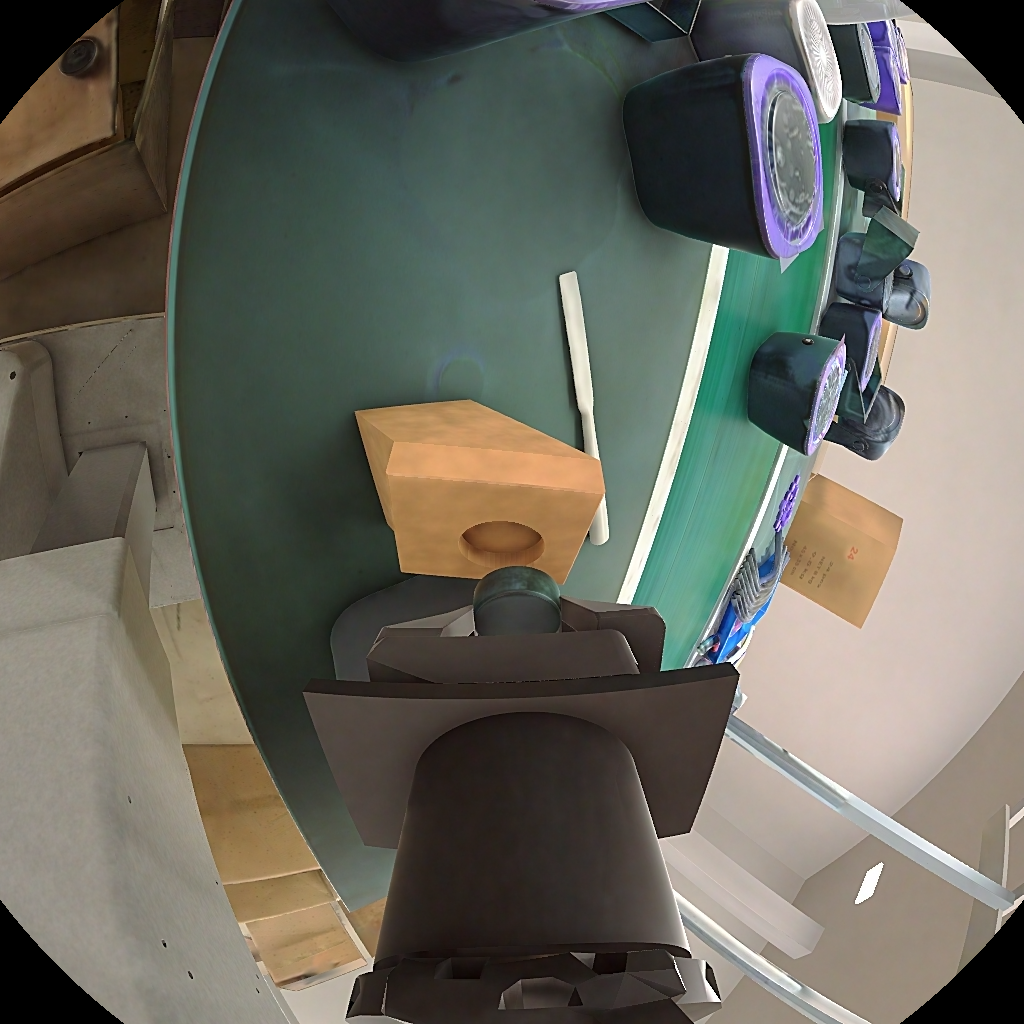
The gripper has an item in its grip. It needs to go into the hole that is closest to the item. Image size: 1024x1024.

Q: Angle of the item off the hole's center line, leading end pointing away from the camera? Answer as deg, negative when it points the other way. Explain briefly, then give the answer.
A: If it were straight, the item would be seen about 63° from end-on
It's seen about 47° from end-on
Its tail end leans 63 - 47 = 16° toward the camera, so its leading end points away from the camera
So: 16

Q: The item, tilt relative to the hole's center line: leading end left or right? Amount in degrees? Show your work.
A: Leading end at x=516, y=596
10 mm back along its center line: x=517, y=613
If it were straight, that would be at x=516, y=617
The difference has a component of 0.4 px right
At about 2.31 px/mm, that's 0.4 / 2.31 = 0.2 mm
Its tail end leans asin(0.2 / 10) = 1° that way, so its leading end points left
So: Left, 1 deg

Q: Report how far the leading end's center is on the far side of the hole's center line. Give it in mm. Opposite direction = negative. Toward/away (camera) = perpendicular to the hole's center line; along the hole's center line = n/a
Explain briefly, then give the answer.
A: Leading end at x=516, y=596, hole at x=501, y=546
Gap along the axis ≈ 23.0 mm
Pushed straight in, it lands at x=517, y=553
Its miss has a component of 6.3 px away from the camera
Scale that way ≈ 1.15 px/mm
Offset = 6.3 / 1.15 = 5.5 mm
So: 5.5

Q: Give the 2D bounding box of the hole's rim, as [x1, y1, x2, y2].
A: [458, 521, 544, 568]

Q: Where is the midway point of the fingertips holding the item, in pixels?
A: x=517, y=613

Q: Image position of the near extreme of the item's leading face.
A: x=517, y=565

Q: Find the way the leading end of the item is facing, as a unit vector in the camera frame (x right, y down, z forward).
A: [-0.01, -0.58, 0.81]
